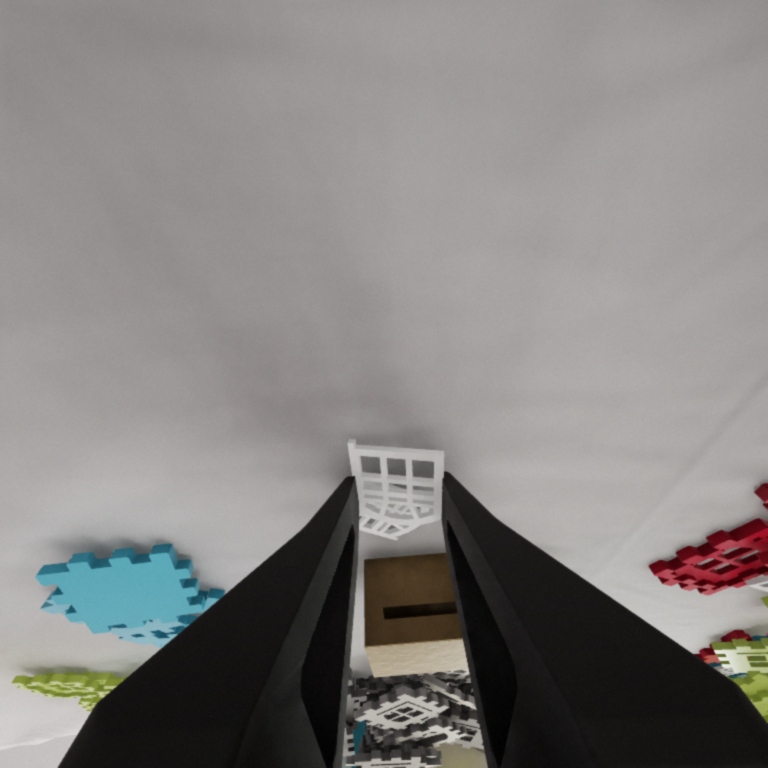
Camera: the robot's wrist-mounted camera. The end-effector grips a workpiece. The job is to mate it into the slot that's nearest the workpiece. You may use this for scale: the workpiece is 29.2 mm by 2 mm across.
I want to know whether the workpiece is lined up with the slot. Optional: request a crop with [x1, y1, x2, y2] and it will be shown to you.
[280, 390, 550, 660]
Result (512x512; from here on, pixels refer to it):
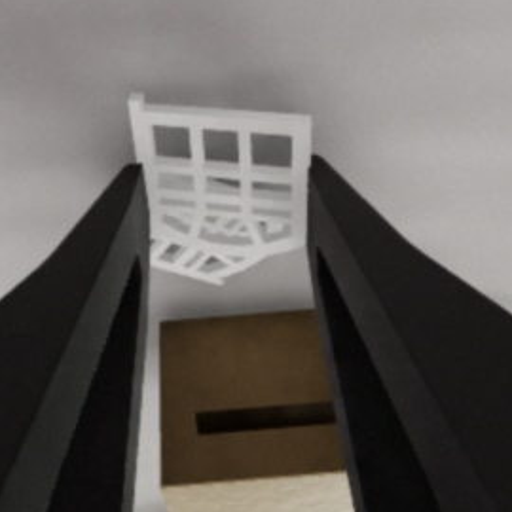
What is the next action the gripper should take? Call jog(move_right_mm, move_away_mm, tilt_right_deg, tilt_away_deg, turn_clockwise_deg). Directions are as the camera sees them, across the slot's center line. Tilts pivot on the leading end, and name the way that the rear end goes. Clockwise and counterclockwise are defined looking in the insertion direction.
jog(7.6, -13.1, 1, -9, -13)
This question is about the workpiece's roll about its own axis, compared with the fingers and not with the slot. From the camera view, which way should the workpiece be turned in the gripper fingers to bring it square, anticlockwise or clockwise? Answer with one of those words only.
anticlockwise
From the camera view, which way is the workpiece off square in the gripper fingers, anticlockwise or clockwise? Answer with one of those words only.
clockwise
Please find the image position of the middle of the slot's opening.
(270, 417)
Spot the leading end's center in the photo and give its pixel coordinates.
(227, 251)
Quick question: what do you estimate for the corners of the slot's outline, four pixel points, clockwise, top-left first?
(194, 412), (343, 400), (348, 422), (195, 435)
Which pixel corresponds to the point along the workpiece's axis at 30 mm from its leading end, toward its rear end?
(219, 125)
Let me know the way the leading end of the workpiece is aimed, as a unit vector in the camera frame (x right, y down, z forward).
[0.07, 0.88, 0.47]
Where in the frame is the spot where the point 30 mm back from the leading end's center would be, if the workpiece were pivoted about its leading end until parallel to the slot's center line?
(220, 147)
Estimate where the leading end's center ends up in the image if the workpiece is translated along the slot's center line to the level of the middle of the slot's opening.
(233, 349)
